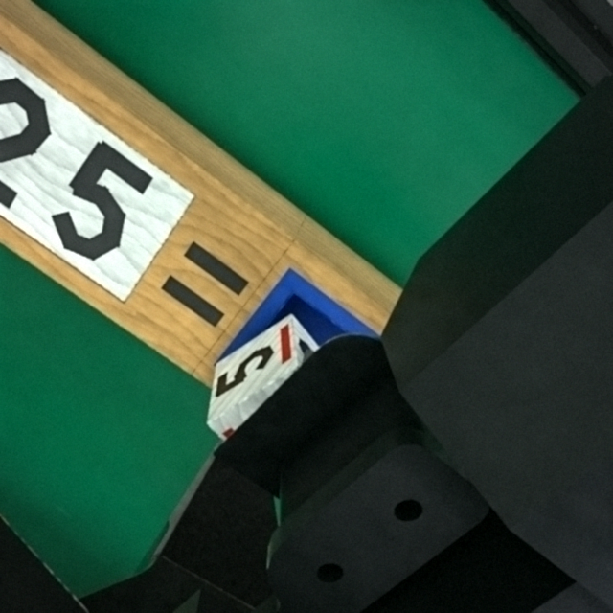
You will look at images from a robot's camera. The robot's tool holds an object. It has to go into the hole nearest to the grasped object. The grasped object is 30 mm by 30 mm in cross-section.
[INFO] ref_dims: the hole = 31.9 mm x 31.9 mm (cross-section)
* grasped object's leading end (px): (281, 370)
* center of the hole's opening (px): (303, 357)
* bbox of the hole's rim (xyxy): [236, 292, 372, 416]
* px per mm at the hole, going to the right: 3.0
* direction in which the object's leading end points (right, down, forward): [-0.07, -0.44, 0.90]
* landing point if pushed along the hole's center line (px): (283, 363)
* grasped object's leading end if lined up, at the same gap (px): (301, 364)
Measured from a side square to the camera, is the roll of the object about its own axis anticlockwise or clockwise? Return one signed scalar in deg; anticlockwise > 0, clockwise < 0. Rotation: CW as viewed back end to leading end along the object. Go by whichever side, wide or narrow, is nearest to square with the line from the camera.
+34
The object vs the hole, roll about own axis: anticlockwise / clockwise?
clockwise
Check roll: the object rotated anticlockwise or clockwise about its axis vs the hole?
clockwise
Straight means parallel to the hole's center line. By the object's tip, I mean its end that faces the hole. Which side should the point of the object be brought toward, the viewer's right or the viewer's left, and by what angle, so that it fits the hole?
The viewer's right, 10°
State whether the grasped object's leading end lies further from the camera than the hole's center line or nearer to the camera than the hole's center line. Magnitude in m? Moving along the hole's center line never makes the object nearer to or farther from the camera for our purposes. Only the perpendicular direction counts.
further, 0.0040 m
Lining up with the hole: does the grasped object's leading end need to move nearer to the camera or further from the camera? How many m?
nearer, 0.0040 m
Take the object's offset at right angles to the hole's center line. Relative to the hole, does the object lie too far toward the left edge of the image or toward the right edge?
It lies too far toward the left edge.
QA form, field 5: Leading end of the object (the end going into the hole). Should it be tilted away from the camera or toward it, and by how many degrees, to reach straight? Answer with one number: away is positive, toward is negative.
4°
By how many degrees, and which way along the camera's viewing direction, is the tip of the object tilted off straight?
4° toward the camera
